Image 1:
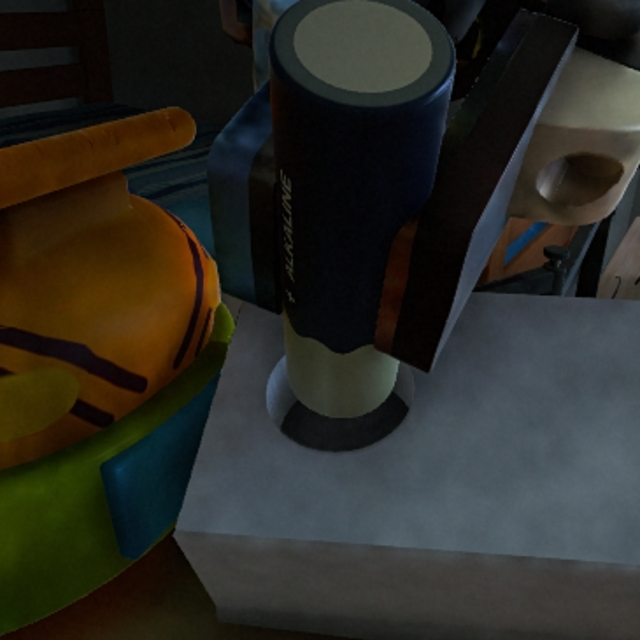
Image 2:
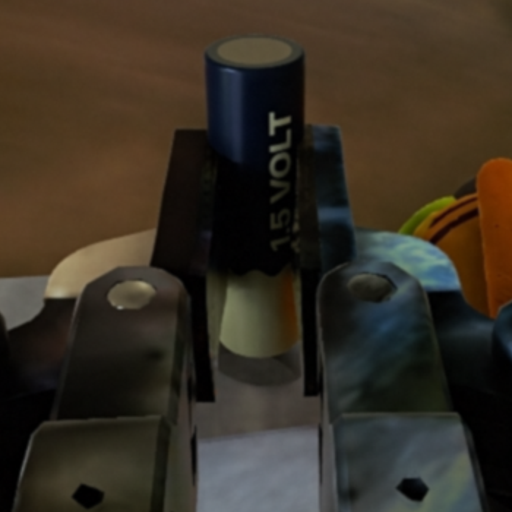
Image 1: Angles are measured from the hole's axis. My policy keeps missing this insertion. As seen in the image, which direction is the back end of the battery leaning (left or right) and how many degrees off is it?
Right, 6.1 degrees
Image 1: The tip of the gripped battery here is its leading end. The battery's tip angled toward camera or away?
away
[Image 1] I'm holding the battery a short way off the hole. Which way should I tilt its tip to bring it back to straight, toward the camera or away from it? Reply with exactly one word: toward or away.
toward
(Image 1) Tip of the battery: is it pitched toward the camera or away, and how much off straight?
Away, 8.6°
